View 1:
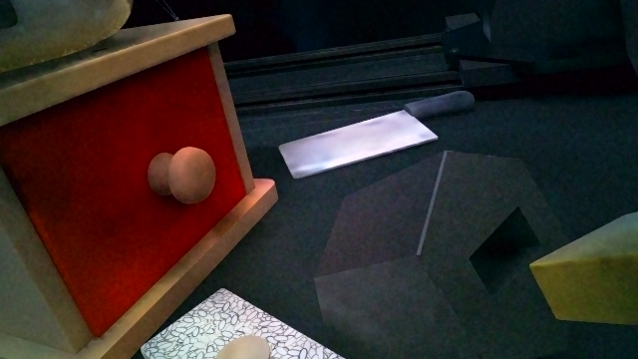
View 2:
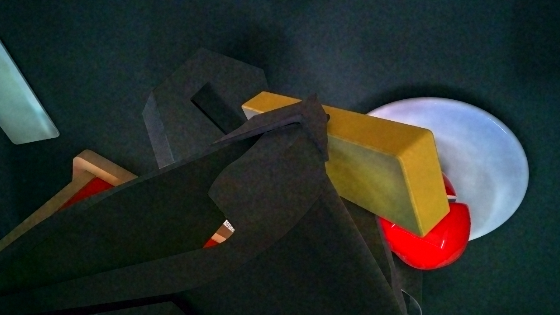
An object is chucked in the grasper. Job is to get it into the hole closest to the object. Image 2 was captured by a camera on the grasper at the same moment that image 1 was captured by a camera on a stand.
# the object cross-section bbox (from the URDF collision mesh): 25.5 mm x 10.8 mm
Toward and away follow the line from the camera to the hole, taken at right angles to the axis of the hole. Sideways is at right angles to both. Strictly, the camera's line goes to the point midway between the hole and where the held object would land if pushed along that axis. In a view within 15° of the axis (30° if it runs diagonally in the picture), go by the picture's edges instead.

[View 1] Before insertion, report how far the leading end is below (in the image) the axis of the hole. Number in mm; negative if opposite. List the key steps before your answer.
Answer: Leading end at [590, 264], hole at [507, 251]
Gap along the axis ≈ 27.3 mm
Pushed straight in, it lands at [479, 279]
Its miss has a component of 23.8 px toward the bottom of the picture
Scale that way ≈ 4.12 px/mm
Offset = 23.8 / 4.12 = 5.8 mm
Answer: +5.8

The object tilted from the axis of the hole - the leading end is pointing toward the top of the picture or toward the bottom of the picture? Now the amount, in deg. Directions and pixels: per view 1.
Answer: 1° up

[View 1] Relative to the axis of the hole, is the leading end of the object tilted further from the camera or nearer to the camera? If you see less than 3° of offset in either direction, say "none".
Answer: further

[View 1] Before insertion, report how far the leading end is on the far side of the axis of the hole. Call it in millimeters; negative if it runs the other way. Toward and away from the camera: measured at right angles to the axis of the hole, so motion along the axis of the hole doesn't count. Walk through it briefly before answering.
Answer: View 1: leading end at [590, 264], hole at [507, 251]
View 2: leading end at [264, 125], hole at [221, 112]
Let g be the gap along the axis, d the offset away from view 1's camera, and s the offset downward in view 1
s ≈ 5.8 mm
In view 1 it looks 13.9 mm out along the axis: 0.8 g + 0.6 d - 0.02 s = 13.9
In view 2 it looks 14.0 mm across the axis (down is positive): -0.95 d + 0.3 s = 14.0
Solving: g = 27.2 mm, d = -12.9 mm
Answer: -12.9

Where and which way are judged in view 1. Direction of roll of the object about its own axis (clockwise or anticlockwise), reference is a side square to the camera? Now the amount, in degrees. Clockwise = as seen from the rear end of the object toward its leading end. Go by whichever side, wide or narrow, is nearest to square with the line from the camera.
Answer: 19° anticlockwise

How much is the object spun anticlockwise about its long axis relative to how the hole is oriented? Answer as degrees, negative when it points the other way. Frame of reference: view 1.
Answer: -11
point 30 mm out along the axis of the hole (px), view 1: [629, 228]
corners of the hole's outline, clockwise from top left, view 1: [518, 205], [541, 244], [494, 302], [468, 258]
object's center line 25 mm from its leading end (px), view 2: [300, 139]
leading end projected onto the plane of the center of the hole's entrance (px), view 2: [242, 135]
